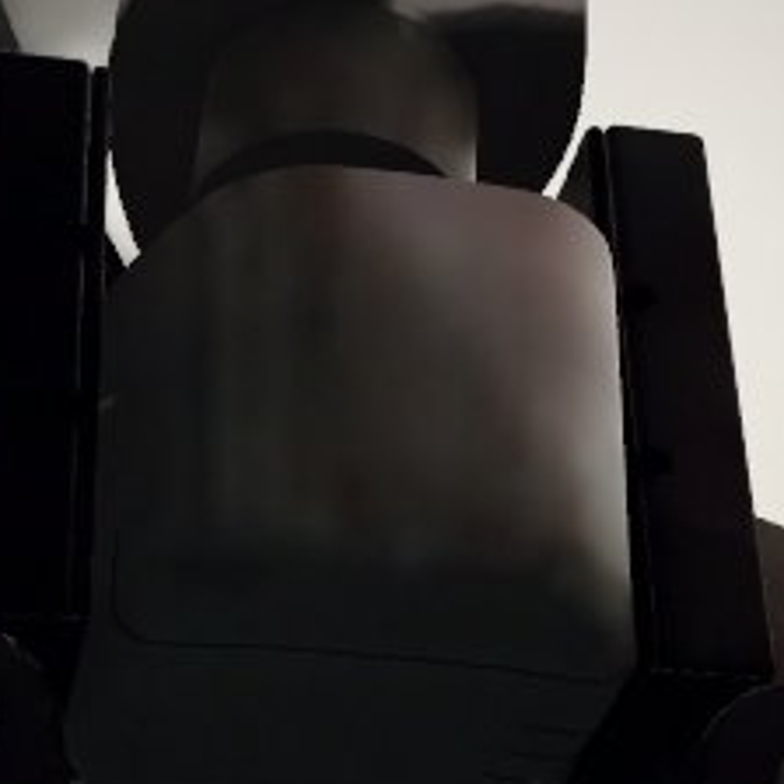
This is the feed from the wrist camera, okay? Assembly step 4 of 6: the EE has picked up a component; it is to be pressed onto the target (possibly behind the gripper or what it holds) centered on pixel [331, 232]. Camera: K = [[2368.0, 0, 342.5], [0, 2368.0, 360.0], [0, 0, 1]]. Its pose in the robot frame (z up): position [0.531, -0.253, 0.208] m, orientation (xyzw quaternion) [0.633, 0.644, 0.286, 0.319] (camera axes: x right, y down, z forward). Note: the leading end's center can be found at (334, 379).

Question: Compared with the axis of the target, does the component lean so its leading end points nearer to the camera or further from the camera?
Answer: Nearer

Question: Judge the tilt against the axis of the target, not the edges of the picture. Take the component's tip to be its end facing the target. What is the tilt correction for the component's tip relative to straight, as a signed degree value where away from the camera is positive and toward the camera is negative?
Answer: +10°

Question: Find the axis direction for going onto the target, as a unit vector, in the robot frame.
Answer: [0.00, 0.00, -1.00]

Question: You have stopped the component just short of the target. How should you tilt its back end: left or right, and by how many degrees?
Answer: Left, 3°

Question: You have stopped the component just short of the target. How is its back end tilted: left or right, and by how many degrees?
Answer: Right, 3°

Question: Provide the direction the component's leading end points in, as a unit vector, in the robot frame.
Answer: [-0.18, -0.05, -0.98]

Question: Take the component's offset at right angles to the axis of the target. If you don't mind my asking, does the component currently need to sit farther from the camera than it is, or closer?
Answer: farther

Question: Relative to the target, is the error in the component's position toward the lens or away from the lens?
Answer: Toward the lens
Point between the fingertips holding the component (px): (324, 191)
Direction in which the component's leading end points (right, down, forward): [0.00, -0.88, 0.48]
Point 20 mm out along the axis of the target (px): (313, 488)

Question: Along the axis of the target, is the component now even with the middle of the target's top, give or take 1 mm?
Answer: No
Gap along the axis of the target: 14.1 mm
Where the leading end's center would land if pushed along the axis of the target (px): (346, 203)
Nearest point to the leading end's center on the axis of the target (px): (319, 407)
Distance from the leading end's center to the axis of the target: 2.9 mm
